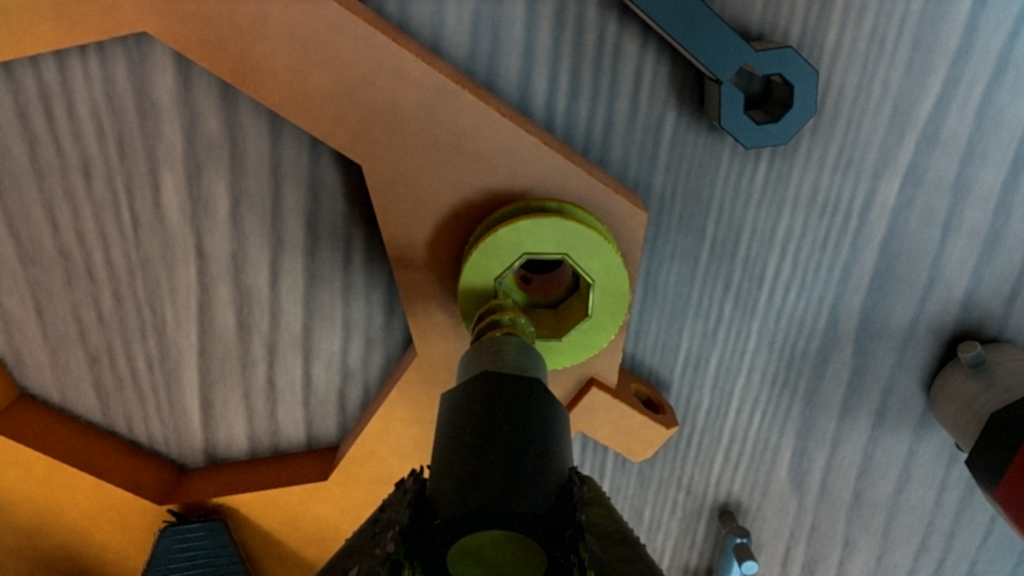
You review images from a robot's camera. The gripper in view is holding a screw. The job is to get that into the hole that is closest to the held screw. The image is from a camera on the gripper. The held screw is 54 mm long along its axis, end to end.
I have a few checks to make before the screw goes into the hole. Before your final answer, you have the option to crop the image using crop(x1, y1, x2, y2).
crop(330, 210, 650, 530)
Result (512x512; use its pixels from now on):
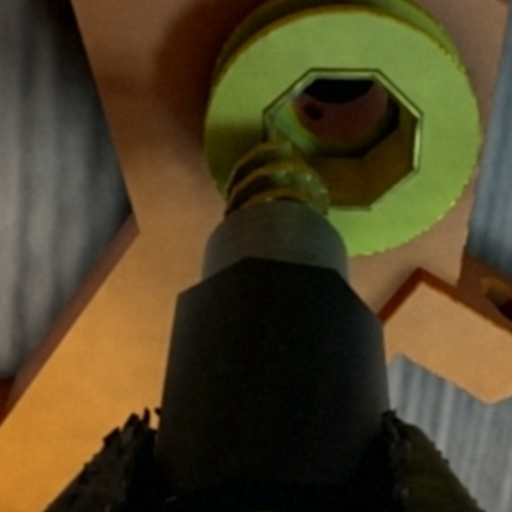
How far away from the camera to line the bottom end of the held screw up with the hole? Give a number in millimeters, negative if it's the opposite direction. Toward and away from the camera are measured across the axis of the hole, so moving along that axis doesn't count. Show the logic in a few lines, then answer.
Leading end at [278, 177], hole at [341, 143]
Gap along the axis ≈ 2.2 mm
Pushed straight in, it lands at [278, 168]
Its miss has a component of 23.3 px further from the camera
Scale that way ≈ 7.18 px/mm
Offset = 23.3 / 7.18 = 3.2 mm
Answer: -3.2
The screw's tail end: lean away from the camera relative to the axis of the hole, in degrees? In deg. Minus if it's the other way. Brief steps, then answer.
Leading end at [278, 177]
30 mm back along its center line: [273, 354]
If it were straight, that would be at [274, 325]
The difference has a component of 29.8 px further from the camera
At about 8.29 px/mm, that's 29.8 / 8.29 = 3.6 mm
Its tail end leans asin(3.6 / 30) = 7° that way, so its leading end points nearer to the camera
Answer: +7
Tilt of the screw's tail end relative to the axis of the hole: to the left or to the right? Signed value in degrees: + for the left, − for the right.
+1
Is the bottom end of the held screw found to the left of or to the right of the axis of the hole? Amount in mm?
left, 7.9 mm
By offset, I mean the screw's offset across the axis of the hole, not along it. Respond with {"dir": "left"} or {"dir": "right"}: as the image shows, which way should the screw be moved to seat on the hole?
{"dir": "right"}
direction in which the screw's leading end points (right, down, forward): [0.01, -0.54, 0.84]
